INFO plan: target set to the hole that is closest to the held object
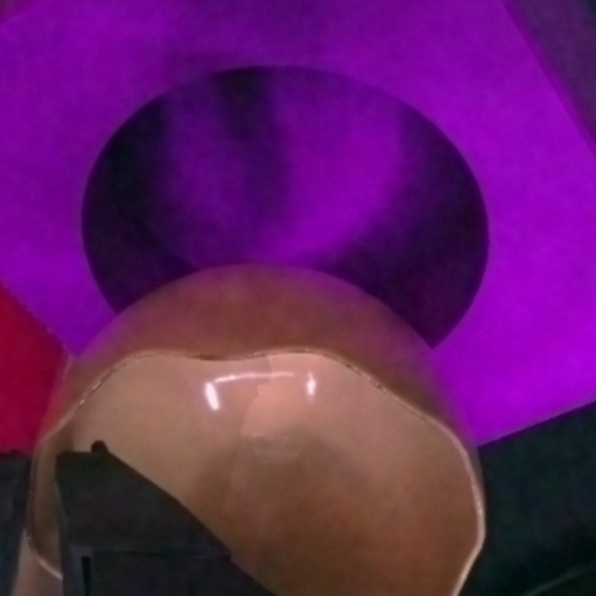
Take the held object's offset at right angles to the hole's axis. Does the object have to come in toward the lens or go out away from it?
in

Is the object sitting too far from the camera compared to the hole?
Yes

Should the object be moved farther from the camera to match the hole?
No

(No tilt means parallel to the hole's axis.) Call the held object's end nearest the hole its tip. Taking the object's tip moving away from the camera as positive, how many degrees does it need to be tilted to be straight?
-5°

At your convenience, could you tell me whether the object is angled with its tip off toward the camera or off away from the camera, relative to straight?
Away
